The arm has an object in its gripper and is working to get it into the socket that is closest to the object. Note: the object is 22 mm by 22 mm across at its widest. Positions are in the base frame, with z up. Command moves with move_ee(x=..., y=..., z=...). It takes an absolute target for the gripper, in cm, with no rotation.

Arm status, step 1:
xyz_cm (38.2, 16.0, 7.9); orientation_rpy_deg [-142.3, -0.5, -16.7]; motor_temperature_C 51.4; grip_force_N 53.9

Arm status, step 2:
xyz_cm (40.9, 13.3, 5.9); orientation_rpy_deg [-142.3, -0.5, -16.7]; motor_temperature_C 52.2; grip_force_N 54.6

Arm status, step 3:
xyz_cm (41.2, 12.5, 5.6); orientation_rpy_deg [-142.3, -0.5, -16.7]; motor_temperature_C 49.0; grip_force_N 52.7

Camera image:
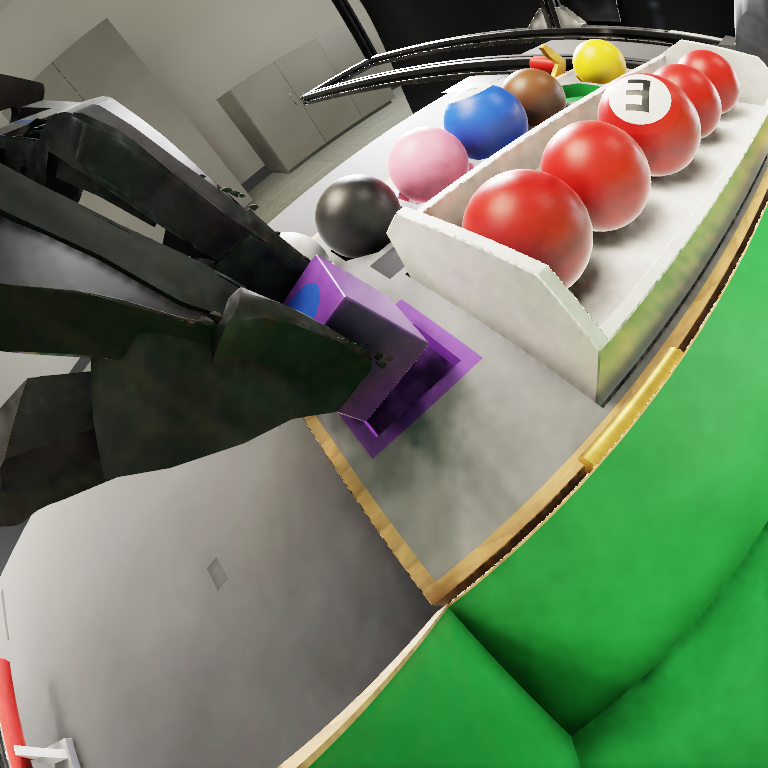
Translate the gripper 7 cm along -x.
move_ee(x=34.2, y=12.5, z=5.6)
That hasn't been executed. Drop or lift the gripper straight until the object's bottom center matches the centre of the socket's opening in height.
move_ee(x=41.2, y=12.5, z=5.0)
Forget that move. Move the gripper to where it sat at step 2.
move_ee(x=40.9, y=13.3, z=5.9)
